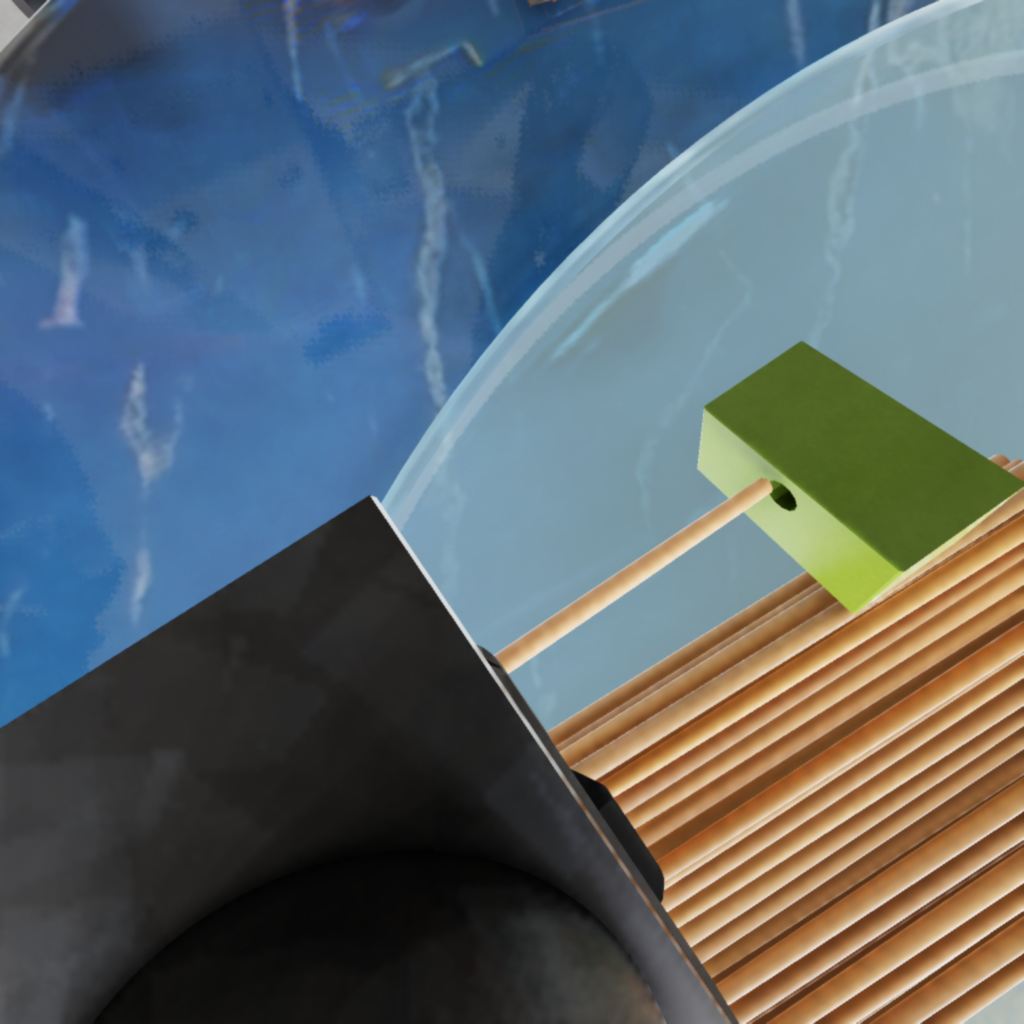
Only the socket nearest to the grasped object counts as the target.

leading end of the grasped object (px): [767, 483]
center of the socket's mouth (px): [781, 495]
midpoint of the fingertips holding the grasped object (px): [412, 718]
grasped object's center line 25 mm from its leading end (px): [698, 530]
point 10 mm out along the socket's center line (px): [754, 514]
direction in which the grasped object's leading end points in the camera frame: [0.83, -0.55, 0.05]
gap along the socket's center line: 3.5 mm
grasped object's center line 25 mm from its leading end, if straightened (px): [698, 531]
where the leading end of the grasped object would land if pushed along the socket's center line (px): [777, 477]

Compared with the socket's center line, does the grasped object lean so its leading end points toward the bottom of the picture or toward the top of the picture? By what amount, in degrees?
down, 0.4°

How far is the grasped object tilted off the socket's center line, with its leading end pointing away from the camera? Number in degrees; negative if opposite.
0.2

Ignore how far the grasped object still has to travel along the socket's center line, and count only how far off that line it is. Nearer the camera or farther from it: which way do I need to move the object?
Farther from it.

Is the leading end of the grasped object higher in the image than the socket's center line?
yes

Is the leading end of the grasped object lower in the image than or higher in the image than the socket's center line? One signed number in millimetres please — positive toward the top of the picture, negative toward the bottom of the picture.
5.1
